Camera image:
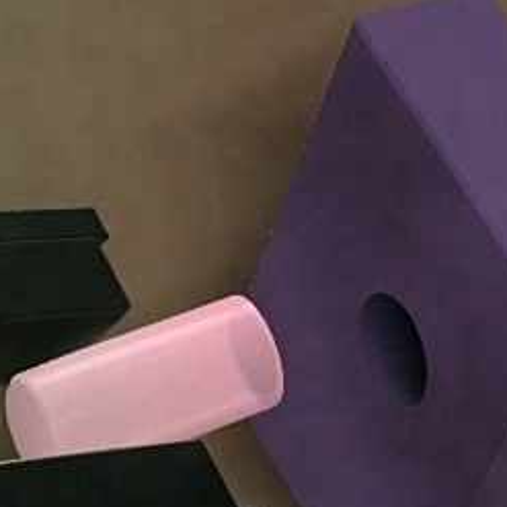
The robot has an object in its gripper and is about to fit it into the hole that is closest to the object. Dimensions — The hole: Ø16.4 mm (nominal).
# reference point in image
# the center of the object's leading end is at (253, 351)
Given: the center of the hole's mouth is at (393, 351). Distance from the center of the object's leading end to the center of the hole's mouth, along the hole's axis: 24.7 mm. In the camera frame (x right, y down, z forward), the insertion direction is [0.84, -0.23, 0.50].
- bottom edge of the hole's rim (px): (410, 409)
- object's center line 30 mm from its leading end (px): (49, 427)
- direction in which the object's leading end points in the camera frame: [0.85, -0.30, 0.43]
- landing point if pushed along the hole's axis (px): (410, 303)
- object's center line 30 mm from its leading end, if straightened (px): (51, 412)
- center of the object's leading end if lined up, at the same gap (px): (237, 399)
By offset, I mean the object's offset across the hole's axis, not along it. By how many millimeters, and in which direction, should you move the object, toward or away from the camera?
8.2 mm away from the camera
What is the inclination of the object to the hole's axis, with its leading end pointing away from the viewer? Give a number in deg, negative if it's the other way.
-4
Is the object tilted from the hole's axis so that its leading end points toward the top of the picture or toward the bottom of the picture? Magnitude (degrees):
up, 3°
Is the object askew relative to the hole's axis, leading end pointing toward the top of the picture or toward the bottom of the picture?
up
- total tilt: 6°
